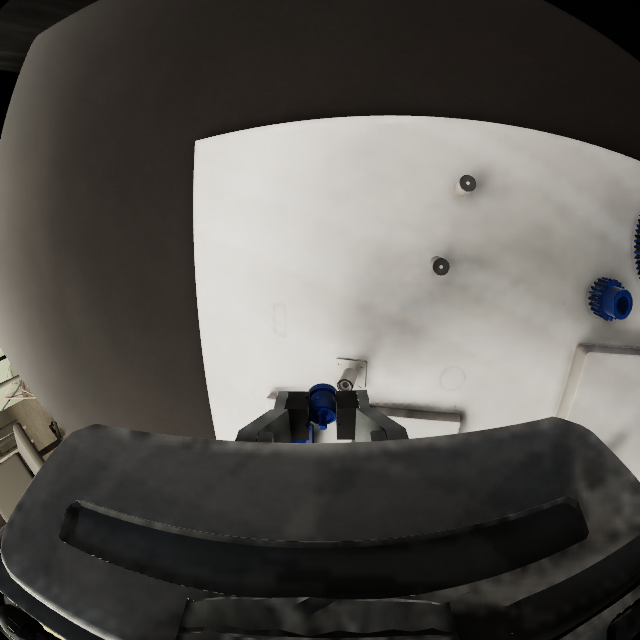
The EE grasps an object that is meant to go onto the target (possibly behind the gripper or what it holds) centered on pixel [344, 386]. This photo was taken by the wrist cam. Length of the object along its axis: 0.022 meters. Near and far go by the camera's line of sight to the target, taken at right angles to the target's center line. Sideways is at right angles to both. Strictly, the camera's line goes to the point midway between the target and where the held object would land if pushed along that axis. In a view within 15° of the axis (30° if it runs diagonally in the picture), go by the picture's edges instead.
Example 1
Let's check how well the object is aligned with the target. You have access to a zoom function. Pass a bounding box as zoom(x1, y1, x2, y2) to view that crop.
zoom(290, 340, 390, 440)
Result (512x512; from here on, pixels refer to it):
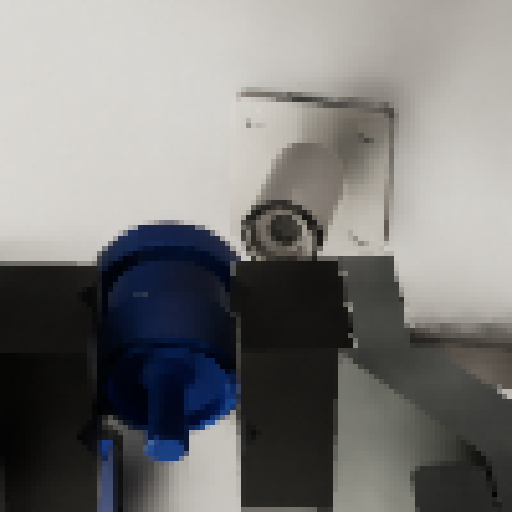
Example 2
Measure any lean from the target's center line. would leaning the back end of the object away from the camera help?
no
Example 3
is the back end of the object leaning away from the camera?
yes
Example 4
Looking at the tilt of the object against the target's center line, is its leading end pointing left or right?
left
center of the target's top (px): [280, 239]
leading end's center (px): [168, 274]
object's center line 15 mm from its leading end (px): [168, 390]
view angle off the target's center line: 29.5°
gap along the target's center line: 1.06 cm
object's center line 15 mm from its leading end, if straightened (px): [123, 352]
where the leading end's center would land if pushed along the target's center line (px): [196, 225]
